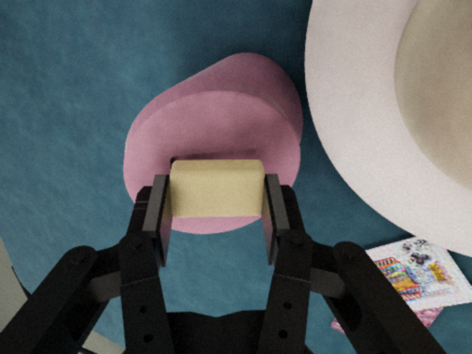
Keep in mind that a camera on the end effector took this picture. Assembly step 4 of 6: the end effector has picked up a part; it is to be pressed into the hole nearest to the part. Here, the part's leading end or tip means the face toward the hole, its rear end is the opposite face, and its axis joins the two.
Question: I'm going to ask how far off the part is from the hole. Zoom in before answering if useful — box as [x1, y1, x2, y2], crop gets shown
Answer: [130, 70, 310, 250]
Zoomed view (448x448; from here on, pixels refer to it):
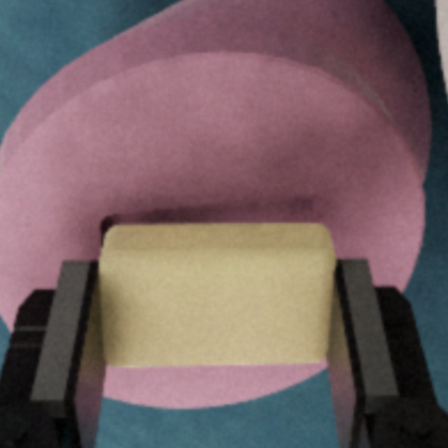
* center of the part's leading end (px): (217,274)
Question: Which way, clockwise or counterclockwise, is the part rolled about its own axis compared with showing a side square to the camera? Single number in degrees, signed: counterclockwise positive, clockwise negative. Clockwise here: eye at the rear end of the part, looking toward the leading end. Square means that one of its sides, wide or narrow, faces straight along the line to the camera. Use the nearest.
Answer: +1
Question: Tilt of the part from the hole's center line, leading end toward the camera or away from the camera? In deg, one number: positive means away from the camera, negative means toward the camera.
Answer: +12
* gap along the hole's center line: 9.0 mm
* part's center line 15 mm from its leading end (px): (217,314)
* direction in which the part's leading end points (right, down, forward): [-0.05, -0.48, 0.88]
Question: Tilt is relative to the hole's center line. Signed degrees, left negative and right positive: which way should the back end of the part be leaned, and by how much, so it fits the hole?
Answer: +6°
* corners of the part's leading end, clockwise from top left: (103,221), (327,219), (322,324), (112,327)
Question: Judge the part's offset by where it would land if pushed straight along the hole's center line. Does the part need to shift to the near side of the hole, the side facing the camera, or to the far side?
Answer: far
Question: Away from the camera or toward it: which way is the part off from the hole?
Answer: toward
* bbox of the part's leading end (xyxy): [103, 219, 327, 327]
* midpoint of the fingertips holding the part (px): (217,313)
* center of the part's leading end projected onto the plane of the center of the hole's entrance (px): (210,247)
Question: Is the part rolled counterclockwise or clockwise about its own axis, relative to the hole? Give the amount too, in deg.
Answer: clockwise, 1 degree
